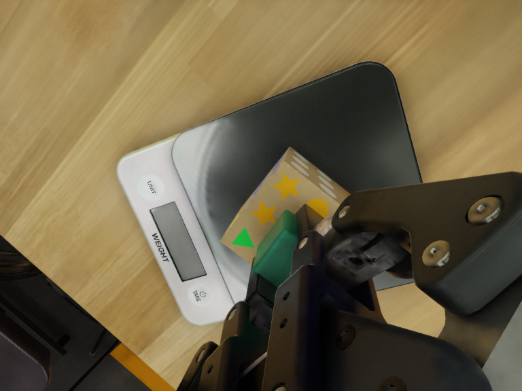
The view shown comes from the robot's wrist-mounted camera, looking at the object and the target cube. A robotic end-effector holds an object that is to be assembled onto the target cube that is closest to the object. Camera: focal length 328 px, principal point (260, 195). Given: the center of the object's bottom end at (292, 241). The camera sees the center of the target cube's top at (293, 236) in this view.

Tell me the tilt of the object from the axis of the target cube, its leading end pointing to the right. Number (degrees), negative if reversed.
-2.6
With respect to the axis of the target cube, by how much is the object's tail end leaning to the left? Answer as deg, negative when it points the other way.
-2.6
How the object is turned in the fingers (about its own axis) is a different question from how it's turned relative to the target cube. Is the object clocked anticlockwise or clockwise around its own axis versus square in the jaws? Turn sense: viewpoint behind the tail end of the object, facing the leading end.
anticlockwise
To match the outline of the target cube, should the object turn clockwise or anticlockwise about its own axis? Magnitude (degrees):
clockwise, 3.6 deg
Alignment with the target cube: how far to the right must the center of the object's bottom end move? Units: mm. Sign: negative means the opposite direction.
+0.2
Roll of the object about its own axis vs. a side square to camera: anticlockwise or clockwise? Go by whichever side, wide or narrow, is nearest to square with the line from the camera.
clockwise
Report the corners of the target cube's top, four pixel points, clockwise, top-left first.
(284, 160), (373, 230), (301, 303), (219, 241)
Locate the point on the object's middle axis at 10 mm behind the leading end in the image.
(292, 250)
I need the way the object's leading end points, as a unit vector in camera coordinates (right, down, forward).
[0.09, -0.31, 0.95]
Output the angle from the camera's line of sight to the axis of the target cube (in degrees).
22.8 deg
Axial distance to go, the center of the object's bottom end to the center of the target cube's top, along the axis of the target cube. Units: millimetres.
6.9 mm
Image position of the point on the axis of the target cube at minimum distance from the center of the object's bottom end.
(292, 241)
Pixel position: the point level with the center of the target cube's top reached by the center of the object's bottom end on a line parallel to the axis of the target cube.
(292, 235)
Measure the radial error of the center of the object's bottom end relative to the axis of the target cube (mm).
0.2 mm
